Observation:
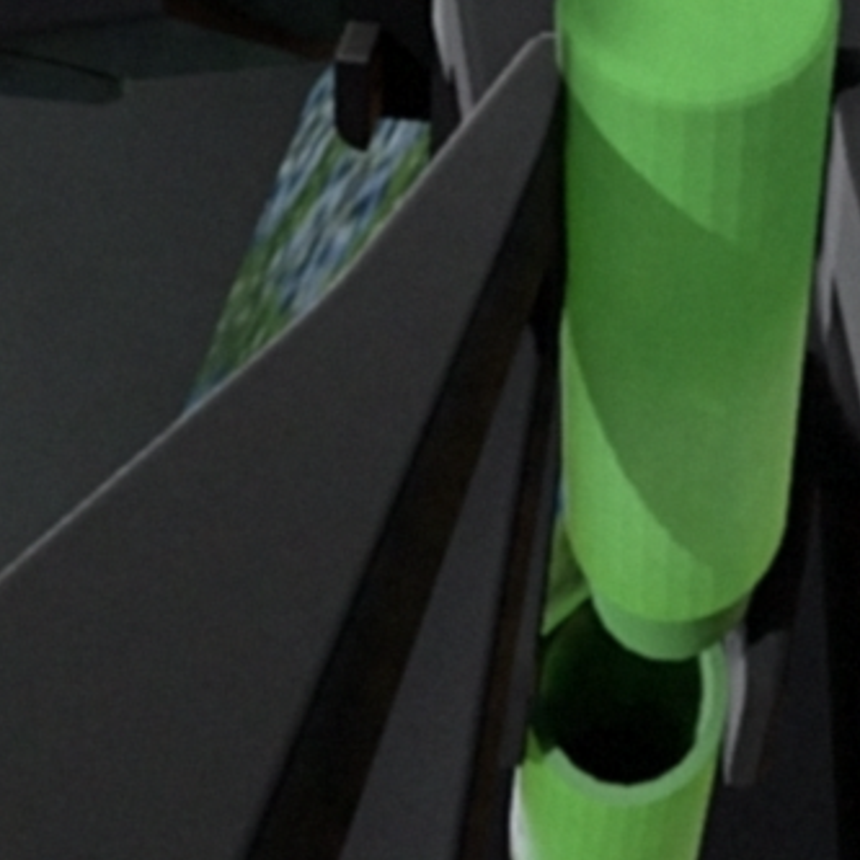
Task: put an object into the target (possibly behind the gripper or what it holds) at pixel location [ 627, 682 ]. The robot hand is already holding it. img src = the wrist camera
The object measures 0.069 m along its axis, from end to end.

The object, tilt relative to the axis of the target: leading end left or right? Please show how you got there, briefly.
Leading end at (672, 564)
50 mm back along its center line: (690, 174)
If it were straight, that would be at (744, 144)
The difference has a component of 48.1 px left
At about 13.52 px/mm, that's 48.1 / 13.52 = 3.6 mm
Its rear end leans asin(3.6 / 50) = 4° that way, so its leading end points right
=> right
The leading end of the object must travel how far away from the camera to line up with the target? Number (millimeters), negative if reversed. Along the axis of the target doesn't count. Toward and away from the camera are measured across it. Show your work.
Leading end at (672, 564), target at (627, 682)
Gap along the axis ≈ 17.5 mm
Pushed straight in, it lands at (652, 682)
Its miss has a component of 5.1 px away from the camera
Scale that way ≈ 12.14 px/mm
Offset = 5.1 / 12.14 = 0.4 mm
=> -0.4
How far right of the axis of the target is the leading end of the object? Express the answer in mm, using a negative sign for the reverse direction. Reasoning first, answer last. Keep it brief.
Leading end at (672, 564), target at (627, 682)
Gap along the axis ≈ 17.5 mm
Pushed straight in, it lands at (652, 682)
Its miss has a component of 24.5 px right
Scale that way ≈ 10.67 px/mm
Offset = 24.5 / 10.67 = 2.3 mm
=> 2.3
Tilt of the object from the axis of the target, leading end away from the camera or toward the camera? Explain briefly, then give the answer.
If it were straight, the object would be seen about 31° from end-on
It's seen about 27° from end-on
Its rear end leans 31 - 27 = 4° toward the camera, so its leading end points away from the camera
=> away
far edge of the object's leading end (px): (685, 479)
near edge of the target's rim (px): (610, 785)
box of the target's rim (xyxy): [541, 590, 712, 785]
